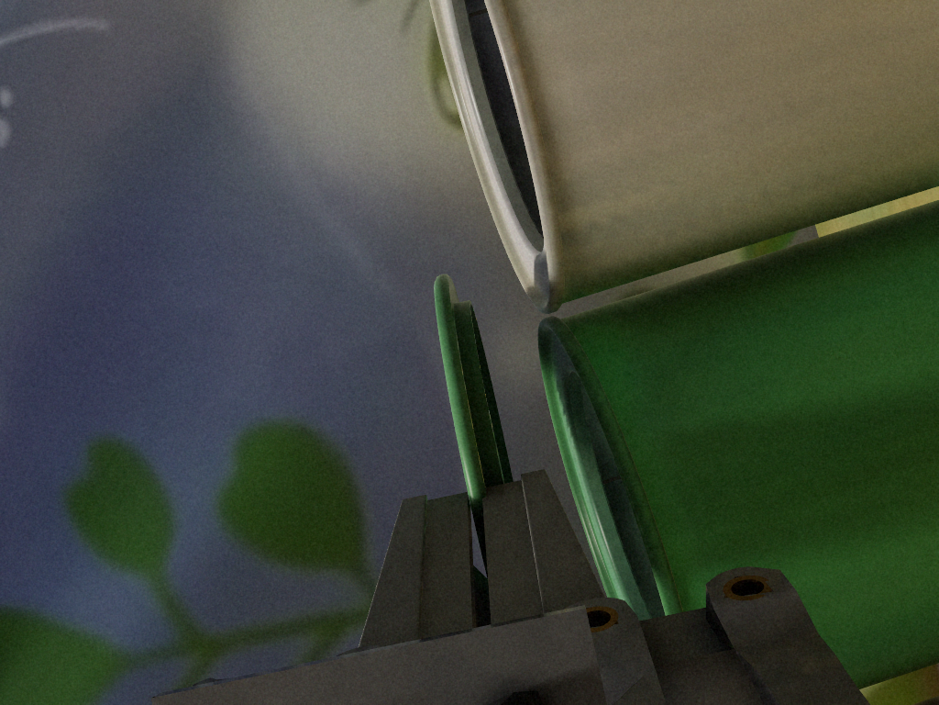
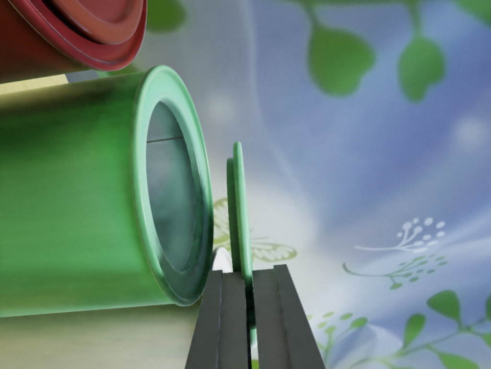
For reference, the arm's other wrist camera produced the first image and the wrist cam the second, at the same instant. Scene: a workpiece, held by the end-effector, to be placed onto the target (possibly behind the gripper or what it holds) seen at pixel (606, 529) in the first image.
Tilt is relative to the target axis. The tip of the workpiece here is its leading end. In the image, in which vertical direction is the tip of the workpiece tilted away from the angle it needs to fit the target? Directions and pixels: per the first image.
Down
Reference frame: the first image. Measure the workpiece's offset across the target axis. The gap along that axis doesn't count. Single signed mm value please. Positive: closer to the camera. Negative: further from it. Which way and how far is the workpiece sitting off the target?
18.5
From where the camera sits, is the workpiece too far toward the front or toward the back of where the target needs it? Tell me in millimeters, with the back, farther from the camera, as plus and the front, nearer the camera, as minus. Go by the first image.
-18.5 mm
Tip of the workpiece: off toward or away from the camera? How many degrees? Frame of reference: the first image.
Toward, 4°
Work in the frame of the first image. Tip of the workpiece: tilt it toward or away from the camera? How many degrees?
Away, 4°
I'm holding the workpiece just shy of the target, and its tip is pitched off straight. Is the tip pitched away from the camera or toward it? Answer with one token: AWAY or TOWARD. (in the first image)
TOWARD
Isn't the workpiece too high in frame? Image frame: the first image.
Yes
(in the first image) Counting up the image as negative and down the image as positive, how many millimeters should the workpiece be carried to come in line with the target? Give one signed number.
+20.4 mm
